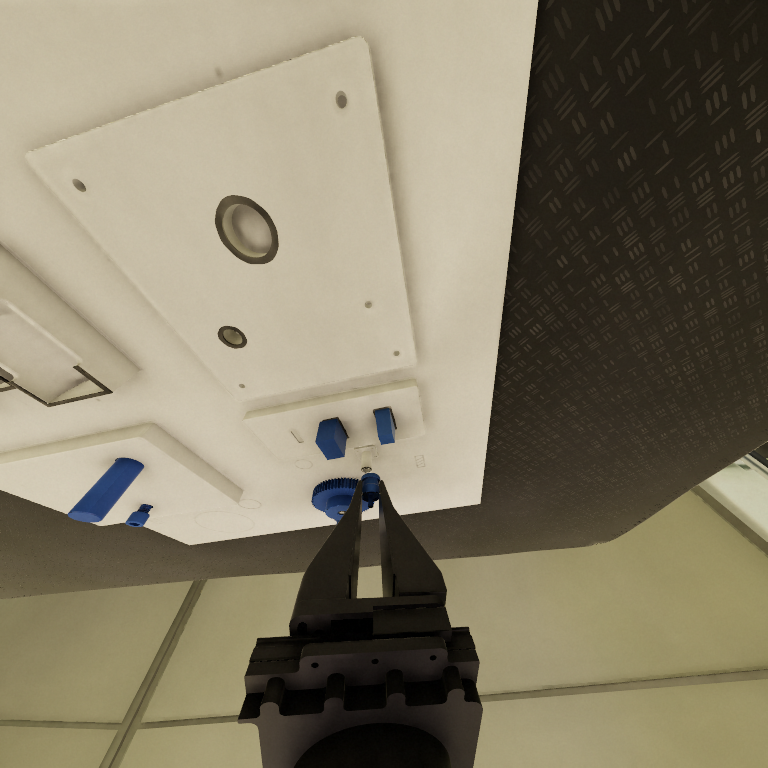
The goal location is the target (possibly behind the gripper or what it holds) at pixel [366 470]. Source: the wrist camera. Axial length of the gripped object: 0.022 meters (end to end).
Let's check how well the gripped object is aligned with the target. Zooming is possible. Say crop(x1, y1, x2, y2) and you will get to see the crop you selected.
crop(330, 430, 430, 530)
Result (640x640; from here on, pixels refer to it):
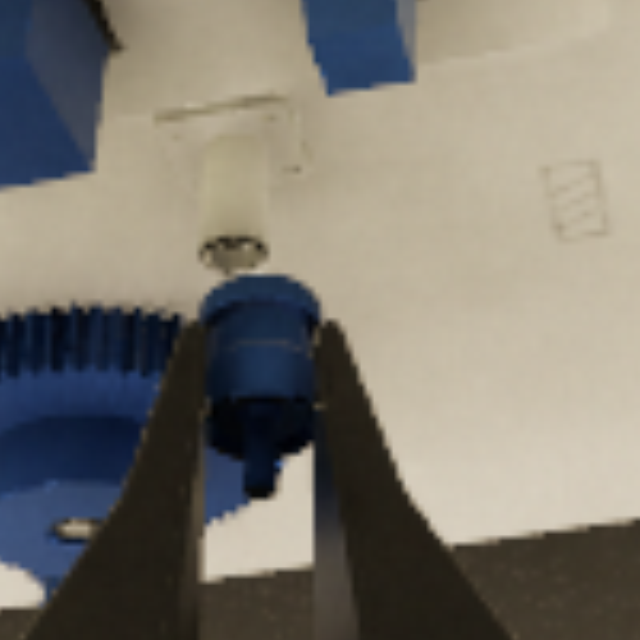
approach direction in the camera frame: [-0.05, -0.64, 0.76]

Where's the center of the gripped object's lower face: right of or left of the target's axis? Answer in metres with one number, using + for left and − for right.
-0.0033

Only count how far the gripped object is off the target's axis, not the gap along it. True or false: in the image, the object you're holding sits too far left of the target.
False
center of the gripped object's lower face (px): [260, 309]
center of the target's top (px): [233, 257]
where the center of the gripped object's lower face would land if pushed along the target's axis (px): [260, 246]

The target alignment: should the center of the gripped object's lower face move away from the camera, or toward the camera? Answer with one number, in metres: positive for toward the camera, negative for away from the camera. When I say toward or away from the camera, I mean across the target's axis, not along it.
-0.0024

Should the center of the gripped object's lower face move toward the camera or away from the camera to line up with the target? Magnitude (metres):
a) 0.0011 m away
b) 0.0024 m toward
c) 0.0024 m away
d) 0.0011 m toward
c
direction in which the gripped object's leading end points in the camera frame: [-0.04, -0.54, 0.84]
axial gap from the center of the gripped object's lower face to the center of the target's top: 0.0082 m

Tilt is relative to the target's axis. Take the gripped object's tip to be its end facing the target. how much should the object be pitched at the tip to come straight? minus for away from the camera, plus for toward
+7.1°
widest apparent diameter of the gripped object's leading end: 125 px
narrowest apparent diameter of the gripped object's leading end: 77 px
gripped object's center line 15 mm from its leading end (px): [259, 429]
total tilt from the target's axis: 7.2°
